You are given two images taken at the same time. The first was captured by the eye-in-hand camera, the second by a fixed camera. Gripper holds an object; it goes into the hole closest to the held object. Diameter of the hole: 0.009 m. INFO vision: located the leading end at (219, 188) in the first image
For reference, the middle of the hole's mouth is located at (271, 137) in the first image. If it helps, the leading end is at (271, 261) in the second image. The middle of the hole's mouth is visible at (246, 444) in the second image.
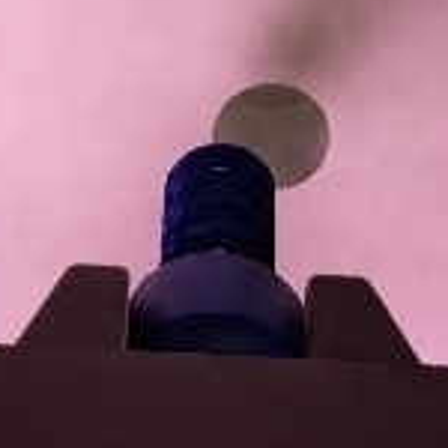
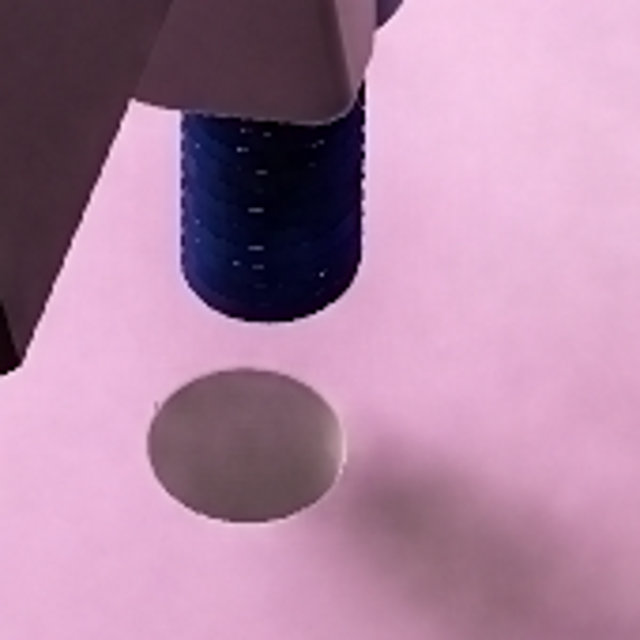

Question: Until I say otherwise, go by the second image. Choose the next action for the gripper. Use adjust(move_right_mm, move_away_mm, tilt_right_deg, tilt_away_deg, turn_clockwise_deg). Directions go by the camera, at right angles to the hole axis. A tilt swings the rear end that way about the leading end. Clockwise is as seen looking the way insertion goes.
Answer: adjust(-1.0, -3.8, 0, -1, 0)
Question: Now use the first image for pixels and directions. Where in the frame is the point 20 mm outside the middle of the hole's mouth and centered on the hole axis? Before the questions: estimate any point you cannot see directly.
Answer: (272, 266)
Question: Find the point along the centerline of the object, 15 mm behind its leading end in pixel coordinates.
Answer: (214, 290)
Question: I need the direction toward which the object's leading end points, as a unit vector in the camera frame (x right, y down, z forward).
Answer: [0.02, -0.38, 0.93]
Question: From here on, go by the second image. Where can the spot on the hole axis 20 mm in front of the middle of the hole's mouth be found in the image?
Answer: (251, 158)
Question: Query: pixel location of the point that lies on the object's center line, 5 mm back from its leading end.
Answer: (273, 188)
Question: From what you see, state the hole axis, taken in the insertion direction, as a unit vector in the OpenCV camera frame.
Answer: [0.00, 0.60, 0.80]
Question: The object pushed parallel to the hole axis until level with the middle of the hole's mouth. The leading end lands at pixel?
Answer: (268, 381)
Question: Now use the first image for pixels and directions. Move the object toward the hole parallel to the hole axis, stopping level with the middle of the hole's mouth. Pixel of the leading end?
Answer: (221, 136)
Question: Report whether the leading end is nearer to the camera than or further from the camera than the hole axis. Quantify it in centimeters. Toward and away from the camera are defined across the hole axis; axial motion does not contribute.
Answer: Nearer, 0.01 cm
